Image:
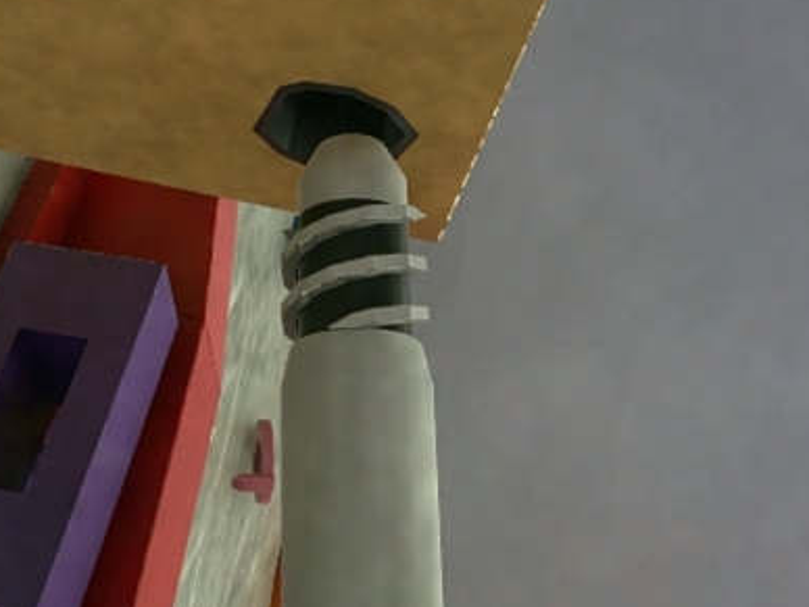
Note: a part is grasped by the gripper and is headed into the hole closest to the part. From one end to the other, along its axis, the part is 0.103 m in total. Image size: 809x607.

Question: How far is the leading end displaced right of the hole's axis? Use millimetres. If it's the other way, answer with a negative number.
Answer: 2.0

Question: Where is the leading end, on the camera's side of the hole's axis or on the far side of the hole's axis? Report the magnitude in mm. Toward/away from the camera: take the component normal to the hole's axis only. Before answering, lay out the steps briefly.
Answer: Leading end at (350, 147), hole at (334, 132)
Gap along the axis ≈ 4.3 mm
Pushed straight in, it lands at (358, 111)
Its miss has a component of 26.1 px towards the camera
Scale that way ≈ 4.99 px/mm
Offset = 26.1 / 4.99 = 5.2 mm
Answer: camera's side, 5.2 mm

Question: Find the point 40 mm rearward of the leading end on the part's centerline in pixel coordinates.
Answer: (360, 548)

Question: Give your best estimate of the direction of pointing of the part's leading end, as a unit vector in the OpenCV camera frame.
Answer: [-0.03, -0.96, 0.27]

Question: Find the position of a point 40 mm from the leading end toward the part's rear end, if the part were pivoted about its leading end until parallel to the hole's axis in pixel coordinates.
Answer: (270, 539)

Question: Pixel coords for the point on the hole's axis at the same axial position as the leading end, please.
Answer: (326, 167)
